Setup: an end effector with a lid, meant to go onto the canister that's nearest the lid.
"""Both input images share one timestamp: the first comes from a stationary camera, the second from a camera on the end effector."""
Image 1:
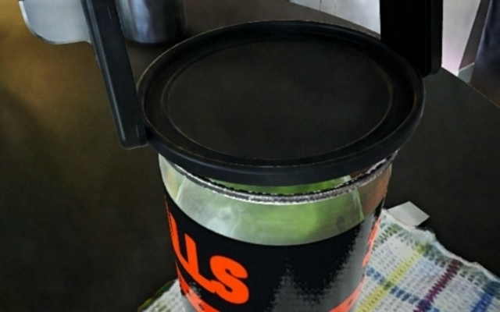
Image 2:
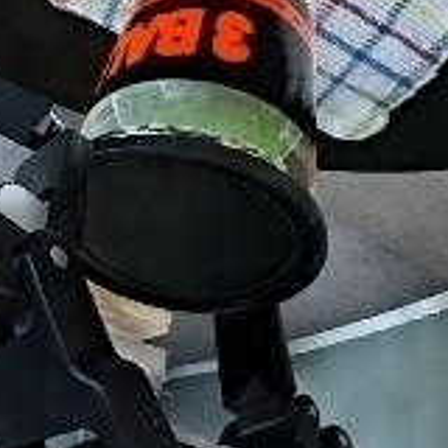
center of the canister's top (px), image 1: (276, 107)
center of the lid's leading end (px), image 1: (276, 94)
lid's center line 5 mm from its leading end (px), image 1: (276, 79)
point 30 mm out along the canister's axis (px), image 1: (281, 12)
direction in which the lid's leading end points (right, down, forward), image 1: [0.06, 0.77, 0.63]
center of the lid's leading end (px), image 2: (180, 234)
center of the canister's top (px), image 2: (184, 220)
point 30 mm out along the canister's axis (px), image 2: (163, 317)
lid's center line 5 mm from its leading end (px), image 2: (177, 249)
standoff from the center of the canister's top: 5 mm
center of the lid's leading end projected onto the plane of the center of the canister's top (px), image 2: (183, 220)
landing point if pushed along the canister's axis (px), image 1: (276, 107)
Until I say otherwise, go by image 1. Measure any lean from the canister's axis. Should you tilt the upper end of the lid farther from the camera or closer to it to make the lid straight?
closer
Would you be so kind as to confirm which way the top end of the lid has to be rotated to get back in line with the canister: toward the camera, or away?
Toward
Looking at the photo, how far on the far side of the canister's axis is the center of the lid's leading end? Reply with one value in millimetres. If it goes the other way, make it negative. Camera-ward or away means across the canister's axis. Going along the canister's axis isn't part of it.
0
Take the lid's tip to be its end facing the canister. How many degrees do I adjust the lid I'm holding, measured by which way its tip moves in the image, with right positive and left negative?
-3°
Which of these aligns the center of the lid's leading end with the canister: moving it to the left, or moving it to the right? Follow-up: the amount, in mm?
0 mm
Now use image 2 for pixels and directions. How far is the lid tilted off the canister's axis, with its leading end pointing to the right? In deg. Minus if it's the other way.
0
